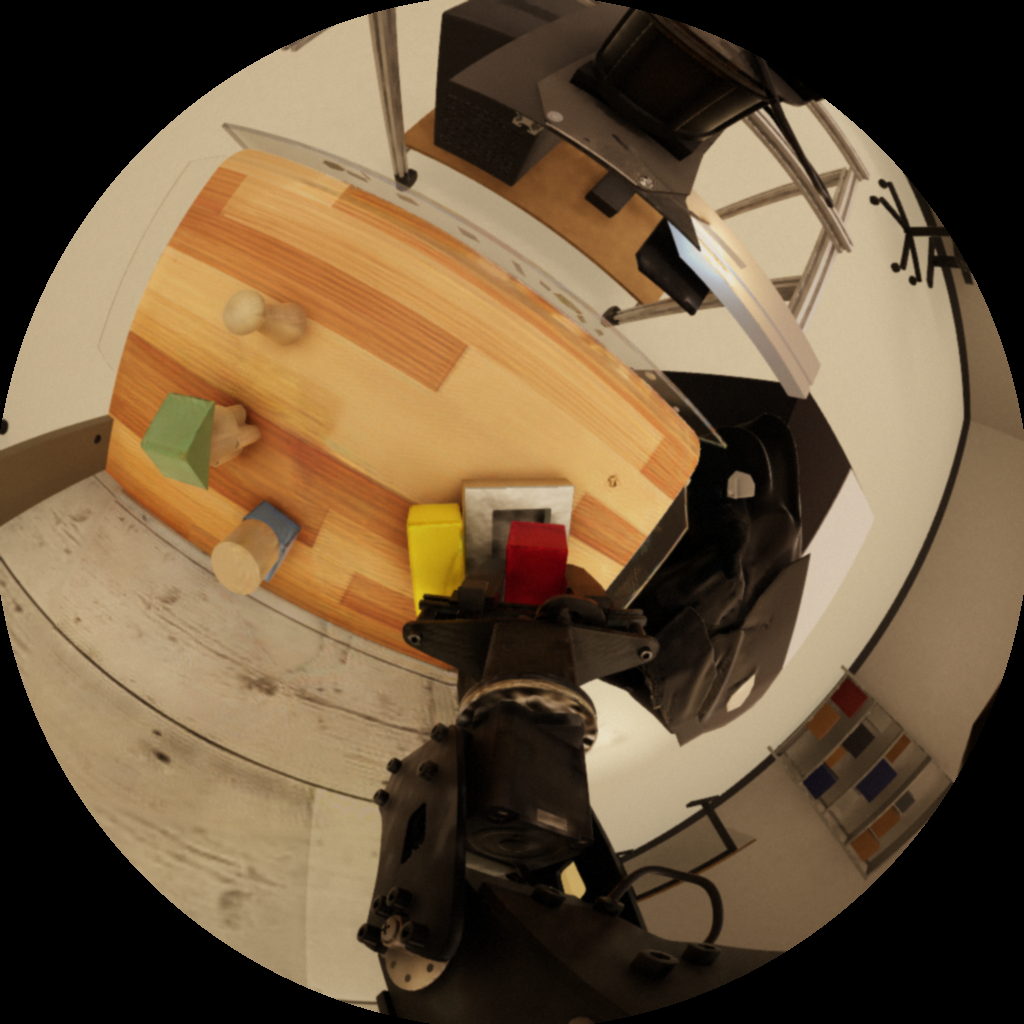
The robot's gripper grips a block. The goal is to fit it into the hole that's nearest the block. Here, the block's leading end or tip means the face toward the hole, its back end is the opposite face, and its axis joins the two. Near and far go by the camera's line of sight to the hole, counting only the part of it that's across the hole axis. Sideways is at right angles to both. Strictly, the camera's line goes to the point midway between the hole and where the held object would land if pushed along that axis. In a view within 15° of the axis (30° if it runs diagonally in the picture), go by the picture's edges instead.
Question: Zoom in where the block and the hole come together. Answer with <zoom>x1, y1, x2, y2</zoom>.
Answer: <zoom>450, 460, 670, 680</zoom>
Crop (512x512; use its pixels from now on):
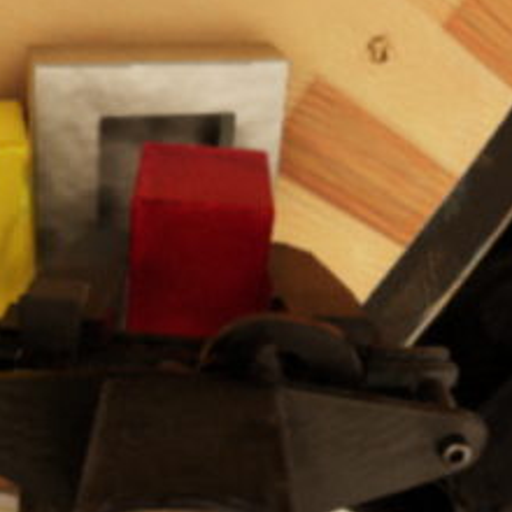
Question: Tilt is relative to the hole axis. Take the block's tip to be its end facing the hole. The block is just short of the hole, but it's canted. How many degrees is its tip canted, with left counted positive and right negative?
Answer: -15°
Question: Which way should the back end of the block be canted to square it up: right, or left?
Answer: It should be canted right.
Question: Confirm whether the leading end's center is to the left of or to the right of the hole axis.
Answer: right
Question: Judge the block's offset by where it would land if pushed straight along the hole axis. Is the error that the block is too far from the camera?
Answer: Yes
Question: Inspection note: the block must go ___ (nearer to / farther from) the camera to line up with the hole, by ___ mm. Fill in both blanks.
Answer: Nearer to, 4.1 mm
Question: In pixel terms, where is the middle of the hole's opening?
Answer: (162, 235)
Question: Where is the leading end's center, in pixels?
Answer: (195, 257)
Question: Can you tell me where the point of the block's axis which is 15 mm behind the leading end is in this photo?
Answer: (193, 291)
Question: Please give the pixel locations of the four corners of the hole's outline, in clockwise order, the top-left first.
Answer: (98, 116), (236, 112), (215, 333), (94, 344)
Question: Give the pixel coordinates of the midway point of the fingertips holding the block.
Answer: (194, 274)
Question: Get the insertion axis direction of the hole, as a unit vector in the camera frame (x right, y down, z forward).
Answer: [-0.20, -0.36, 0.91]
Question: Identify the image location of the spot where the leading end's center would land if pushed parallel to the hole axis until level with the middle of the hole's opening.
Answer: (185, 238)
